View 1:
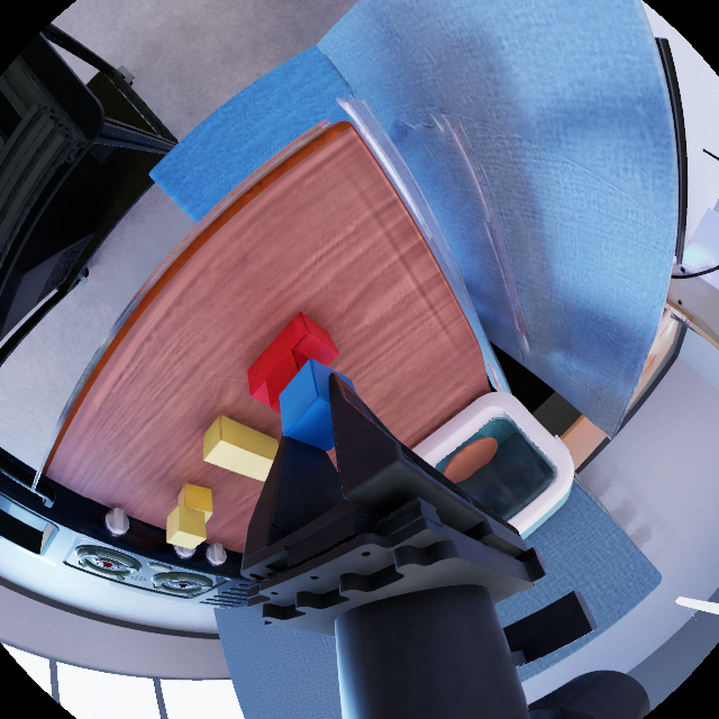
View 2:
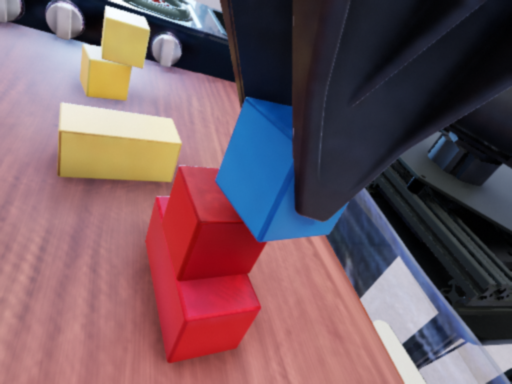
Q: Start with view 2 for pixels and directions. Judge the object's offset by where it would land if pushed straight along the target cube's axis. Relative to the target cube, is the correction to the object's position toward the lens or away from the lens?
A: Away from the lens

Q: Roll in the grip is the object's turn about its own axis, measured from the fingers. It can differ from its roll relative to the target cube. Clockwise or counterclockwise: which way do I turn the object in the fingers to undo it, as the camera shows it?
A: clockwise

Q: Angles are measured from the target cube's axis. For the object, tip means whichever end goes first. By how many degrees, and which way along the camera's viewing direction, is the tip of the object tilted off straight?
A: 5° toward the camera

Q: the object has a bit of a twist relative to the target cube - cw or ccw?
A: ccw

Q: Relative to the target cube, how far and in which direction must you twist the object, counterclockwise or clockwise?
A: Twist it 6° clockwise.

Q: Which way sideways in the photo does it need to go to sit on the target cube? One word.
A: left

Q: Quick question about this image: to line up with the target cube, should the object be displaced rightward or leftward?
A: It should be displaced leftward.

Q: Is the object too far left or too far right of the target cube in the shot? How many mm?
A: Right, 15 mm
